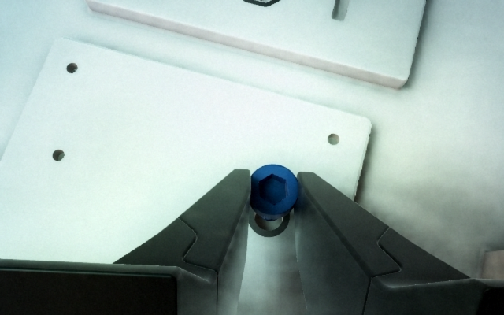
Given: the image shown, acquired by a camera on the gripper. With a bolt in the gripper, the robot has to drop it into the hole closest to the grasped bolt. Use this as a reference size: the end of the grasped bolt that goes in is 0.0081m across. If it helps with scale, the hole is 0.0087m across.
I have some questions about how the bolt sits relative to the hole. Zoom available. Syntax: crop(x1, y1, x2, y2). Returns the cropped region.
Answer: crop(210, 160, 310, 260)
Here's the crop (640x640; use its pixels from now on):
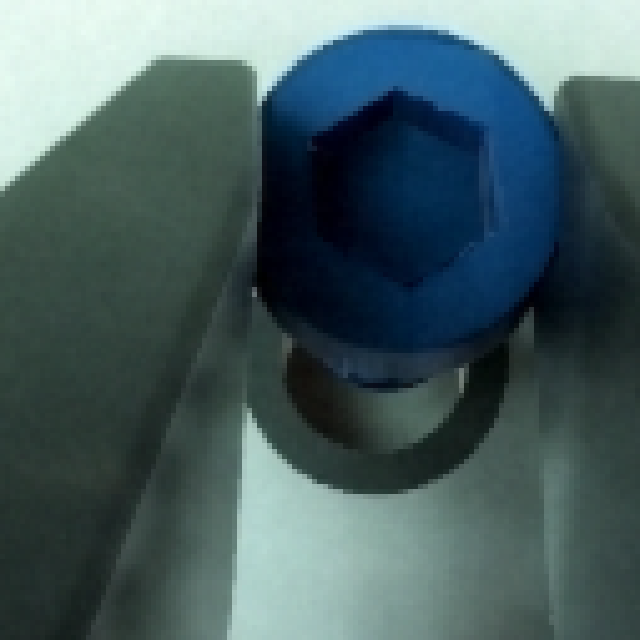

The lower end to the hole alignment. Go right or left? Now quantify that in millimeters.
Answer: left, 0.6 mm

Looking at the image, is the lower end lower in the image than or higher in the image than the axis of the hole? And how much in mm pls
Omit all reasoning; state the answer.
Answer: higher, 2.4 mm

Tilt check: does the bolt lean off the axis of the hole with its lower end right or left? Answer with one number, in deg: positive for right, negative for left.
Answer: -0.4

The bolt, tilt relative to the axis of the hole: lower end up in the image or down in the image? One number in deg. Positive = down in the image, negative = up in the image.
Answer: 1.0
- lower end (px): [385, 305]
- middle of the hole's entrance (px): [373, 358]
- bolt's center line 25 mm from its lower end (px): [400, 202]
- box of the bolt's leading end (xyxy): [300, 221, 471, 391]
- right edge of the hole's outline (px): [467, 358]
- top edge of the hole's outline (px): [373, 265]
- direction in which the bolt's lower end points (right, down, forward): [0.02, 0.27, 0.96]

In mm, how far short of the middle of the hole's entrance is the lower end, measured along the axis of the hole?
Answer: Hard to tell from nearly end-on: probably 0 to 13 mm. A side view would help.
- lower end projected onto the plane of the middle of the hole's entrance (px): [385, 308]
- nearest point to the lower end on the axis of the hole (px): [374, 356]
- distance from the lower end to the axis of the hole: 2.5 mm
